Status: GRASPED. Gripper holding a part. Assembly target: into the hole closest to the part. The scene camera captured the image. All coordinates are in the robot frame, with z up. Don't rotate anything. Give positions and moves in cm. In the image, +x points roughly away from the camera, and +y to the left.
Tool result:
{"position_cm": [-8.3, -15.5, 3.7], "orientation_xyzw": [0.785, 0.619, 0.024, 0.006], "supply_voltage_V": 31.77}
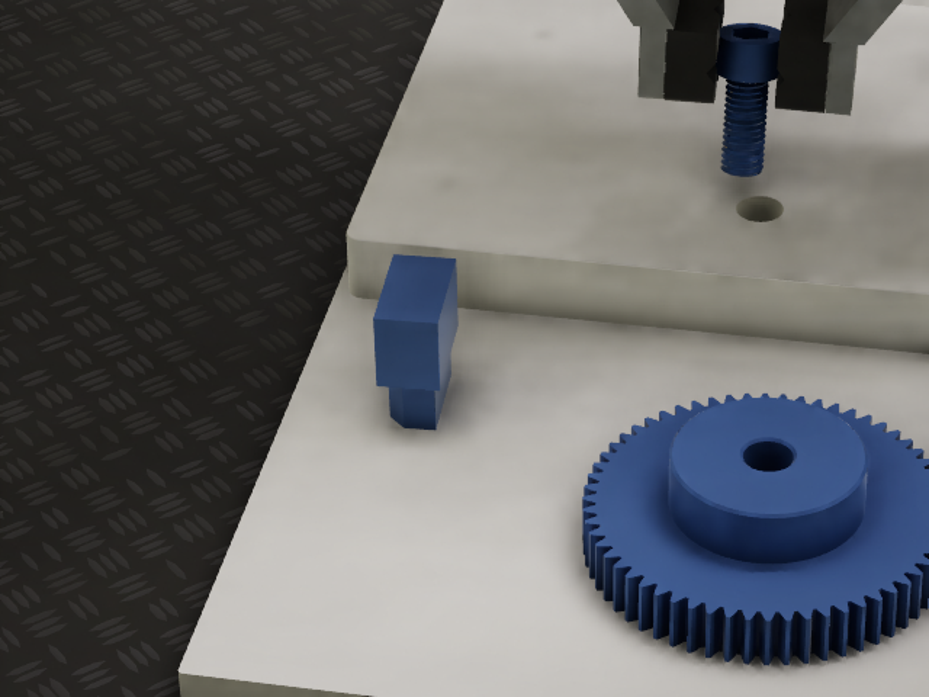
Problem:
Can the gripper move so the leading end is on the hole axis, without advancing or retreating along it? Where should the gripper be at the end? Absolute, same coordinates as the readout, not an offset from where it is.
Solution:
[-9.1, -15.7, 3.7]
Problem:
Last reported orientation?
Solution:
[0.785, 0.619, 0.024, 0.006]
